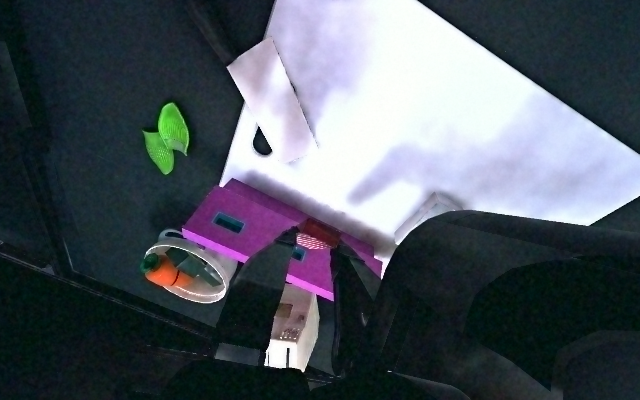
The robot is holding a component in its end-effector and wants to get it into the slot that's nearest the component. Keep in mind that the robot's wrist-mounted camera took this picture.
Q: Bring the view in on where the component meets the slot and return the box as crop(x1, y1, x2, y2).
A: crop(250, 150, 380, 280)
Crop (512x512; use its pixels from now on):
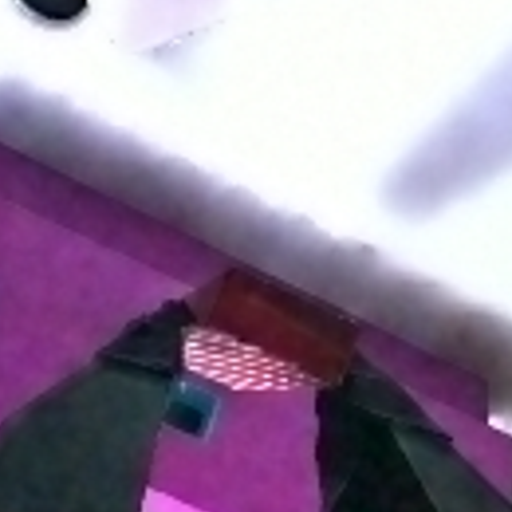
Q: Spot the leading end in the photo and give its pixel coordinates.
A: (201, 348)
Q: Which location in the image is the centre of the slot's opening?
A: (163, 397)
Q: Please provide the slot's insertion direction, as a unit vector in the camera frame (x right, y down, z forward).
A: [-0.36, 0.52, 0.78]
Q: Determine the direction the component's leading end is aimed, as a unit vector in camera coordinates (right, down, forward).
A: [-0.26, 0.20, 0.95]
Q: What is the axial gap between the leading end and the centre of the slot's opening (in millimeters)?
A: 17 mm
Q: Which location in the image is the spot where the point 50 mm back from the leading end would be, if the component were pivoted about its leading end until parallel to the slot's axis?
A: (277, 248)
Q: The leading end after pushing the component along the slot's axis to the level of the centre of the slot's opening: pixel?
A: (182, 375)
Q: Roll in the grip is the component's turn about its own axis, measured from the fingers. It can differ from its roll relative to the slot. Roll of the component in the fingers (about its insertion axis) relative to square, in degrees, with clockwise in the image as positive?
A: 9°
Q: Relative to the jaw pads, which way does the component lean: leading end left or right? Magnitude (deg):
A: left, 1°
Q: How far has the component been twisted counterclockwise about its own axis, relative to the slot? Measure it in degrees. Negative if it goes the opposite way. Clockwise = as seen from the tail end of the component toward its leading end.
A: 0
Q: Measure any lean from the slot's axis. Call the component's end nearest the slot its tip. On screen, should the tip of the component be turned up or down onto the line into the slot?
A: down
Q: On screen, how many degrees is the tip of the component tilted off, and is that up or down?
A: 21°, up
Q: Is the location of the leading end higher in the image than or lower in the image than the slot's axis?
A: higher
